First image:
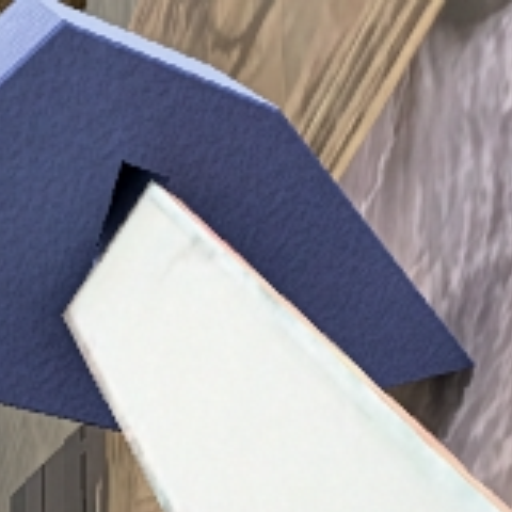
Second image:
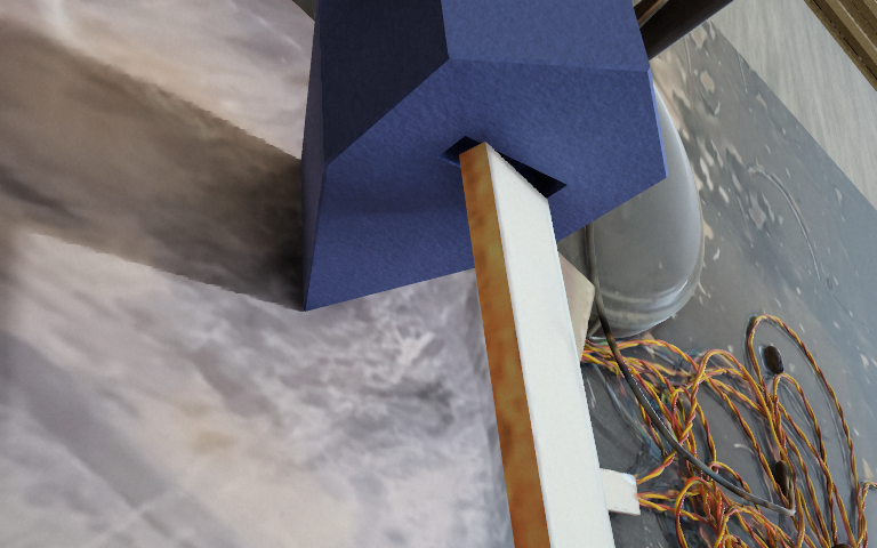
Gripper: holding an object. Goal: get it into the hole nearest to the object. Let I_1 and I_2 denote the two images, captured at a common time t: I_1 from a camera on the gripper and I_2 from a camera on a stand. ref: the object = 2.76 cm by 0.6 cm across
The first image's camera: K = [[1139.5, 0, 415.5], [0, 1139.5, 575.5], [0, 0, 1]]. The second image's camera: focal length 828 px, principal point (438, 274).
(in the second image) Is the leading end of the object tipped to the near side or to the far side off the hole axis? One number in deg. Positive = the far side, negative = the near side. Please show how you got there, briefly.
Leading end at (505, 177)
50 mm back along its center line: (545, 411)
If it were straight, that would be at (542, 409)
The difference has a component of 2.5 px to the far side
At about 1.79 px/mm, that's 2.5 / 1.79 = 1.4 mm
Its rear end leans asin(1.4 / 50) = 2° that way, so its leading end points to the near side
Answer: -2
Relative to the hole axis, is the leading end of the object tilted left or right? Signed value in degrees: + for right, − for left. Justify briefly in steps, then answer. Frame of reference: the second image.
Leading end at (505, 177)
50 mm back along its center line: (545, 411)
If it were straight, that would be at (542, 409)
The difference has a component of 2.1 px right
At about 5.67 px/mm, that's 2.1 / 5.67 = 0.4 mm
Its rear end leans asin(0.4 / 50) = 0° that way
Answer: 0
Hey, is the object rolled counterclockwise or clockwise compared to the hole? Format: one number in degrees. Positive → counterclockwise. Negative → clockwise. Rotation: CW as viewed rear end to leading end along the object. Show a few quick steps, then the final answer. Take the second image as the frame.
Across its leading end, its midline runs from (492, 183) to (518, 172)
Matched to the hole, that would run from (495, 184) to (516, 170)
So it's rolled about 17° clockwise
Answer: -17
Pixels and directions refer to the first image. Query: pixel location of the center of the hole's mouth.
(120, 254)
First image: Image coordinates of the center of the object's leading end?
(120, 258)
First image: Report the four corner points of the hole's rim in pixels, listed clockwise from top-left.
(121, 160), (169, 178), (119, 341), (72, 328)
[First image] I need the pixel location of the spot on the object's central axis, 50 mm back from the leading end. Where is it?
(191, 351)
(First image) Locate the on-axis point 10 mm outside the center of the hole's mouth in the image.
(130, 271)
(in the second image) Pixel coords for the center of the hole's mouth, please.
(504, 171)
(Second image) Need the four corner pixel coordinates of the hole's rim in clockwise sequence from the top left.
(437, 157), (465, 135), (567, 184), (539, 203)
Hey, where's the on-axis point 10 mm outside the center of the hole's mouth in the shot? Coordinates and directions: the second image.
(511, 212)
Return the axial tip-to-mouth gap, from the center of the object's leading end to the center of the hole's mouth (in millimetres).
1.6 mm
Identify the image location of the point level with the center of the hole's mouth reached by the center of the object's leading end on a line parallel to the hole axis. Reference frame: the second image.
(504, 171)
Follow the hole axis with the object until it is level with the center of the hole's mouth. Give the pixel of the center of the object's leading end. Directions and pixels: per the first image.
(119, 255)
